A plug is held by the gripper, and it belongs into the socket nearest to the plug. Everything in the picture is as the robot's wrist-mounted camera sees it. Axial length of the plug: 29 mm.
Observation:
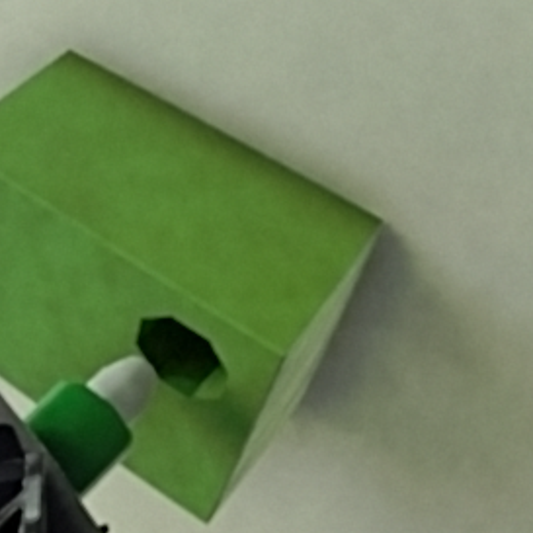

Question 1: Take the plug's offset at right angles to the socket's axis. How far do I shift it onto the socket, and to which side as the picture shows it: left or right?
2.5 mm to the right

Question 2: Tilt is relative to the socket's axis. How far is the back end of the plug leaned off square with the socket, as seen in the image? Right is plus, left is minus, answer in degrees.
-2°

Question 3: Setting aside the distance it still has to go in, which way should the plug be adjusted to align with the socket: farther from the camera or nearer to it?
Nearer
